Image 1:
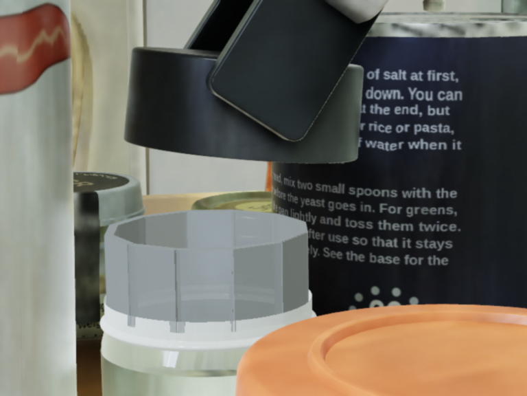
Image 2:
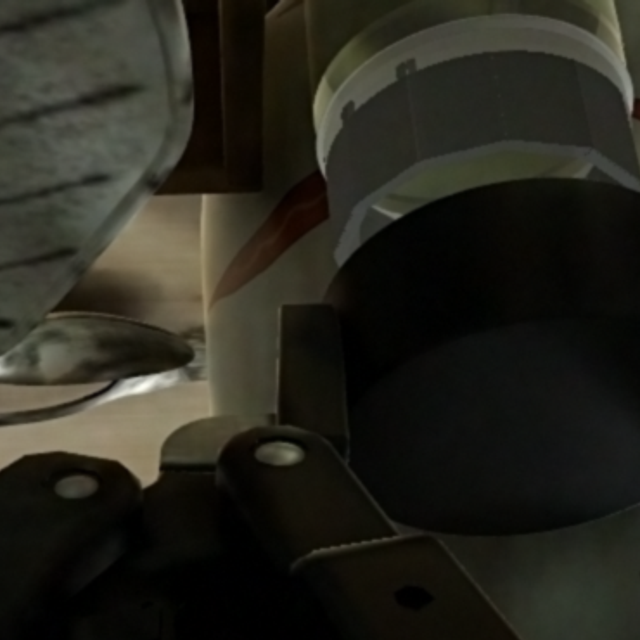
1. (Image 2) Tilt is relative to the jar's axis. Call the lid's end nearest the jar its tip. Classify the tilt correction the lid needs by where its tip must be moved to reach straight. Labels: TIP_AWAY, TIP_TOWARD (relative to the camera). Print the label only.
TIP_TOWARD
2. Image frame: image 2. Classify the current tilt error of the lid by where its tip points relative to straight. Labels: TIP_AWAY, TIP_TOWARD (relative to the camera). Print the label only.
TIP_AWAY
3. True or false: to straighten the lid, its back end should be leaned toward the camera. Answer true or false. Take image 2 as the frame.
false
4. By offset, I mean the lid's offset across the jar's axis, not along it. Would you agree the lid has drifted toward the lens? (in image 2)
Yes
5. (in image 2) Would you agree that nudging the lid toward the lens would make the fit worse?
Yes
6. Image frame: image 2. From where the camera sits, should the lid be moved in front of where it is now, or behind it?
behind
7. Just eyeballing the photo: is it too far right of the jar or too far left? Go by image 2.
It's too far right.
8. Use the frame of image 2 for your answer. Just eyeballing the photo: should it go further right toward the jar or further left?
It should go further left.
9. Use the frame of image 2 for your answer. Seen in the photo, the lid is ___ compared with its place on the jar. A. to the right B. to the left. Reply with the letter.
A
